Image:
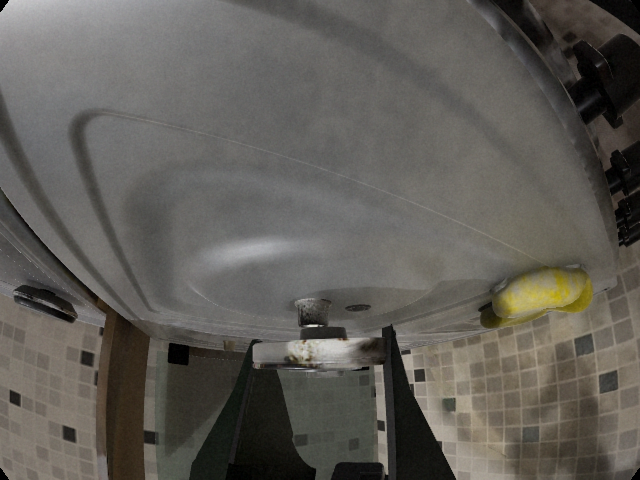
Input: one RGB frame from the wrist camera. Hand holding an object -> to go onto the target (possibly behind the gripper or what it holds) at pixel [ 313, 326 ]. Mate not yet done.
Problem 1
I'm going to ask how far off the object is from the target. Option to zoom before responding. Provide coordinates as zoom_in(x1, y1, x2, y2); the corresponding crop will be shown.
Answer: zoom_in(250, 290, 350, 390)
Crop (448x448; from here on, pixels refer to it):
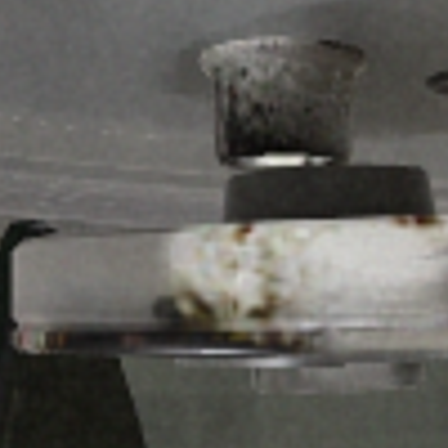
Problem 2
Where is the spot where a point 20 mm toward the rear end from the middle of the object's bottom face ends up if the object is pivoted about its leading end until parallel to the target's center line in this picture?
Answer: (330,361)
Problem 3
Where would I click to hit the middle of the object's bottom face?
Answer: (327,178)
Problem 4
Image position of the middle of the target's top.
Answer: (284,163)
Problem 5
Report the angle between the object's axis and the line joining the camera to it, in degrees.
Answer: 83 degrees
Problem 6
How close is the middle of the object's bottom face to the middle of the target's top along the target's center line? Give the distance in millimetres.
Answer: 2.3 mm
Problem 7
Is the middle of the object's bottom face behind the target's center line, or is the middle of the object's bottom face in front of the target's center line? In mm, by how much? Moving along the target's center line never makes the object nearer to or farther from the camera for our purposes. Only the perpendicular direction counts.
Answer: Can't tell exactly from this view: somewhere between 7.0 mm in front and 7.0 mm behind. A closer look or another angle would help.
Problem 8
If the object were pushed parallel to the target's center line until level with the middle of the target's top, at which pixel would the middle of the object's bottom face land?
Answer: (326,158)
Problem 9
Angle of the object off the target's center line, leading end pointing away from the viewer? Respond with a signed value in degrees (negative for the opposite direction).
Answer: -1
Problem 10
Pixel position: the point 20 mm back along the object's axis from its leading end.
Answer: (334,361)
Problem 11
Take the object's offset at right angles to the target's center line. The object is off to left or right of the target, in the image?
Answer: Right
